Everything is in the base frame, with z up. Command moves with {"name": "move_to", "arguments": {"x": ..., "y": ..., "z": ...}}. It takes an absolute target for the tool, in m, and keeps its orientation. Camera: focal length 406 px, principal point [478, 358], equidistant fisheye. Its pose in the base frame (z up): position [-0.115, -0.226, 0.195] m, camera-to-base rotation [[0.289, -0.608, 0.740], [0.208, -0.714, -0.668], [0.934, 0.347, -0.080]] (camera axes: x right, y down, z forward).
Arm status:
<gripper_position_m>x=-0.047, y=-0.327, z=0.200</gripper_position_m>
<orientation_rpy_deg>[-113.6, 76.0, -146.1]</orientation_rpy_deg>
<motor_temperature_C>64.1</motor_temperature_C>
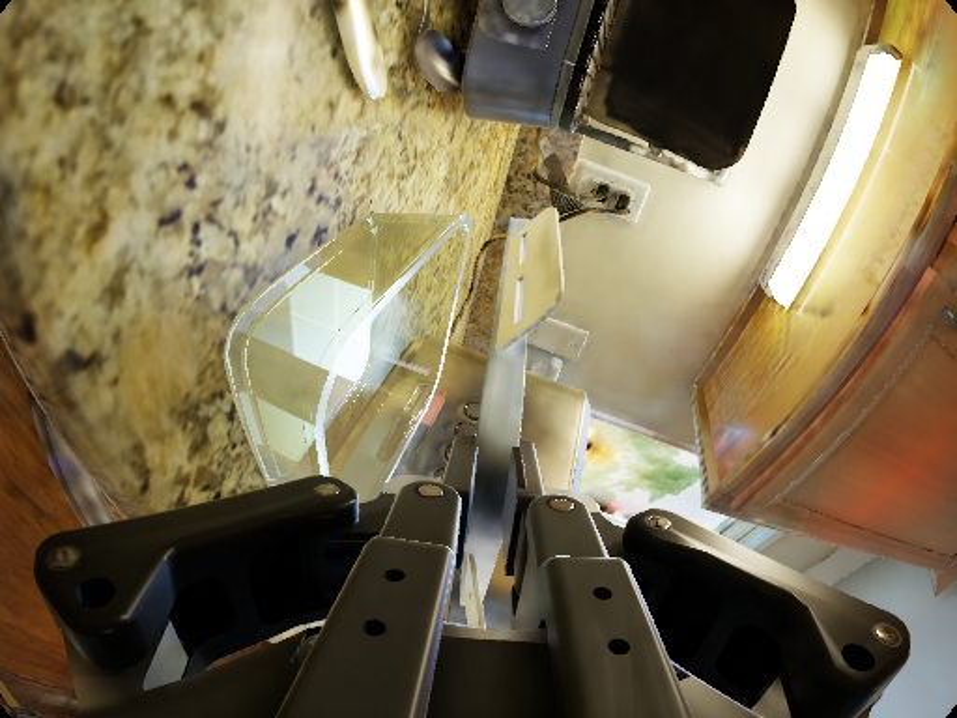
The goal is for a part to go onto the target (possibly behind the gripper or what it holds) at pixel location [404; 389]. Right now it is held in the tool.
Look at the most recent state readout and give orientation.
[-113.6, 76.0, -146.1]
